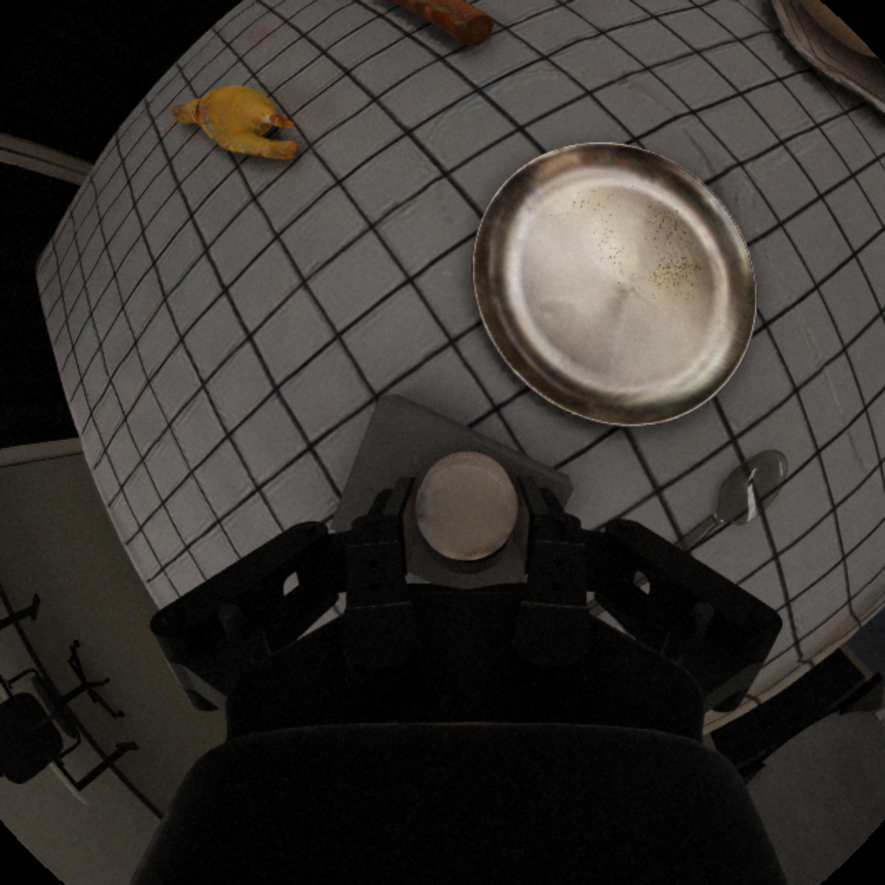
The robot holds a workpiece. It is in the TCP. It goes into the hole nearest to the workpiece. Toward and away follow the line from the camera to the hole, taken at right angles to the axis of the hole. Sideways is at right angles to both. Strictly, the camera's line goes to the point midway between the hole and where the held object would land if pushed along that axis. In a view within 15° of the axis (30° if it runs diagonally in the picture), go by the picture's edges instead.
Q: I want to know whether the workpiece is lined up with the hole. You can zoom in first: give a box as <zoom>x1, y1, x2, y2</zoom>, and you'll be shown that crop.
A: <zoom>320, 310, 620, 610</zoom>
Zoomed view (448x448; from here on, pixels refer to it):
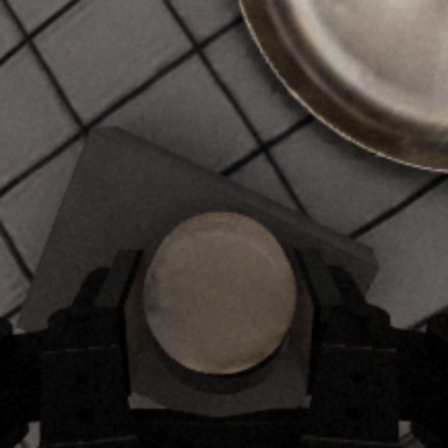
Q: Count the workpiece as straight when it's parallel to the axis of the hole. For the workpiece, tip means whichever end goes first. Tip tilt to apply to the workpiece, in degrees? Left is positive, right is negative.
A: -7.7°
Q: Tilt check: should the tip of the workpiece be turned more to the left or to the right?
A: right
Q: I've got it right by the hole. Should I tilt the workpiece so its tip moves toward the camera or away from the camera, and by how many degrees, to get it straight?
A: Tip toward the camera, 5.2°
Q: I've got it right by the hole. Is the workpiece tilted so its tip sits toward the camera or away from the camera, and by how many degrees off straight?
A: Tip away from the camera, 5.2°
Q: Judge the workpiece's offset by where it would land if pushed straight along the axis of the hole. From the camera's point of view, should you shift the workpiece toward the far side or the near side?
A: The far side
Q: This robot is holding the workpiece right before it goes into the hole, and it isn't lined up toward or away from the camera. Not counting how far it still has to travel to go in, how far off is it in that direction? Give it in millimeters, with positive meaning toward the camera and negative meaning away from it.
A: +16 mm
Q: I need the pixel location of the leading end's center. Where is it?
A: (219, 282)
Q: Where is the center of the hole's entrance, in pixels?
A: (217, 329)
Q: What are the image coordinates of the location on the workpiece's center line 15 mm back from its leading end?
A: (219, 298)
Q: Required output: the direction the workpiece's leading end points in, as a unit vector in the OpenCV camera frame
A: [0.06, -0.12, 0.99]
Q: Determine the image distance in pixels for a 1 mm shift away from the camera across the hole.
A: 3.2
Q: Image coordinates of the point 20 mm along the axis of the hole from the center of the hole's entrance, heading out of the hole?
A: (204, 355)
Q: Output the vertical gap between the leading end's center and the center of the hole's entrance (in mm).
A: 8
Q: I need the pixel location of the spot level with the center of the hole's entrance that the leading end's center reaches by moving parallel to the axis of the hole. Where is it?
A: (224, 275)
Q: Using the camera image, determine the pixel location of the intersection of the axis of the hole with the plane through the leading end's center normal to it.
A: (212, 338)
